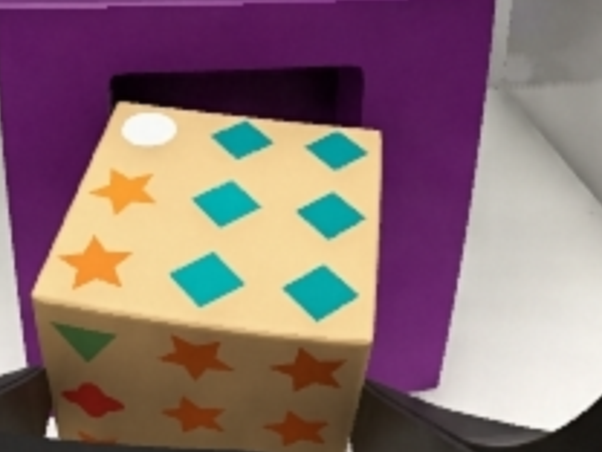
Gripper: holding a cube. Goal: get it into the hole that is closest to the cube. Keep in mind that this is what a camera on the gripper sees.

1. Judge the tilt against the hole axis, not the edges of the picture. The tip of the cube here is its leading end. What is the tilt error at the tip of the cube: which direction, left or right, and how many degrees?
Right, 17.9°
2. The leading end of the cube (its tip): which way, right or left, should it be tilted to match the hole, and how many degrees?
Left, 17.9°
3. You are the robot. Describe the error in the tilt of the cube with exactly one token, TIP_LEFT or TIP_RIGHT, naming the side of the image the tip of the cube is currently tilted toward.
TIP_RIGHT
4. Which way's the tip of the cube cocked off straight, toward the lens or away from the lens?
Toward
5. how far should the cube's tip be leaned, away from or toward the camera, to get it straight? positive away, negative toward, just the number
+8.6°
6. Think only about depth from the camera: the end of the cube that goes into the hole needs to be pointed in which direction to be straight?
Away from the camera
